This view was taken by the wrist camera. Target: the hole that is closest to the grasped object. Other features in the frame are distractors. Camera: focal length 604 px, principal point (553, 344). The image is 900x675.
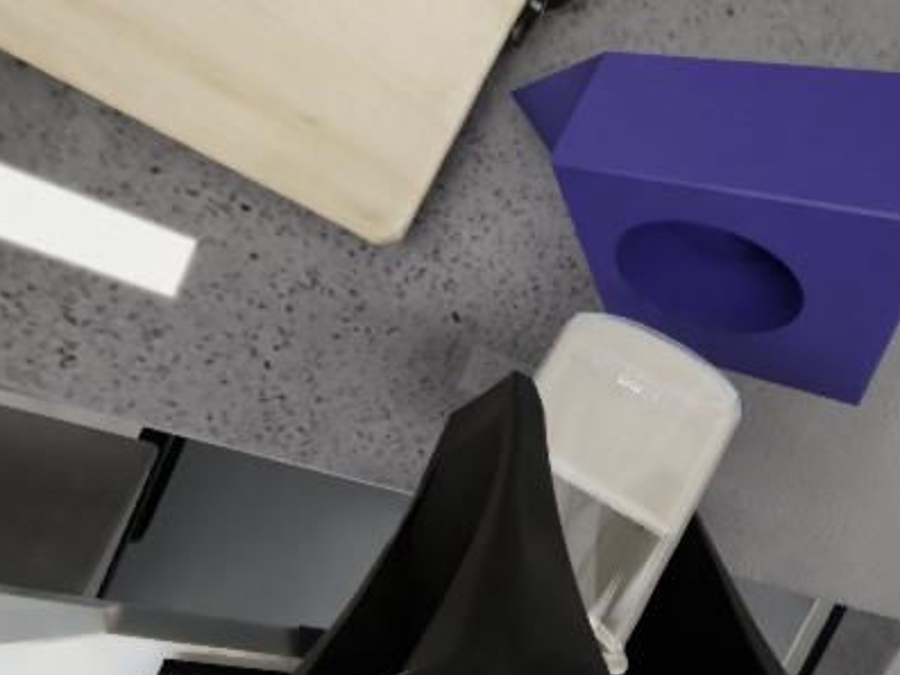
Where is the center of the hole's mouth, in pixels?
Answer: (703, 282)
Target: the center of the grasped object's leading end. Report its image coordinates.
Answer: (658, 356)
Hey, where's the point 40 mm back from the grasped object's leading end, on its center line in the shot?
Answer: (570, 514)
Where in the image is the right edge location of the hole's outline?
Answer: (798, 316)
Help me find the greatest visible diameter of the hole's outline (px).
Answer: 197 px
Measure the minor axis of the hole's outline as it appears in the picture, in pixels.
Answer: 99 px
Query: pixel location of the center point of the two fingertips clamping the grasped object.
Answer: (576, 441)
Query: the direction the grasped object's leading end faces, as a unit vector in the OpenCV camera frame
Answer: [0.50, -0.84, 0.19]
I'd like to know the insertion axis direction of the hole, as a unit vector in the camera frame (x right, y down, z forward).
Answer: [0.40, -0.86, 0.33]
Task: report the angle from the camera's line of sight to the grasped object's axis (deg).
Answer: 75.0 degrees
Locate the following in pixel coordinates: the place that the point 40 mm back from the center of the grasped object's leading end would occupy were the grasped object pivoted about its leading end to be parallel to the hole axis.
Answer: (591, 524)
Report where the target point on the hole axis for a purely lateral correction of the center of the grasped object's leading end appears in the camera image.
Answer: (673, 360)
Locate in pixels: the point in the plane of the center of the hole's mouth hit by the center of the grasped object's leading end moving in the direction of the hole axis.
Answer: (689, 279)
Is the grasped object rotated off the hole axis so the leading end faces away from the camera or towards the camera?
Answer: towards
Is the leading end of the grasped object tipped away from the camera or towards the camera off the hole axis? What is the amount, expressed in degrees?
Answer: towards, 6.8 degrees
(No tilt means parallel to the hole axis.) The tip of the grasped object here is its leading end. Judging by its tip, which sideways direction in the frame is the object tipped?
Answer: Right
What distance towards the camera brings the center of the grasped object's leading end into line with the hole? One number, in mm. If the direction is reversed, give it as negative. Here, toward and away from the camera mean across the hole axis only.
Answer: 0.7
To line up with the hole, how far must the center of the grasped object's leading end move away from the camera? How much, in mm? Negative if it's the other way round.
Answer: -0.7
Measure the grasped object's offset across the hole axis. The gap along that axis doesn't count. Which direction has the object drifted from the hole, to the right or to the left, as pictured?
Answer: It has drifted to the left.
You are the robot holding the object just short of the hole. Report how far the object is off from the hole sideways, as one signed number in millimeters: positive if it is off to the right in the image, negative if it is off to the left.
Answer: -3.3 mm
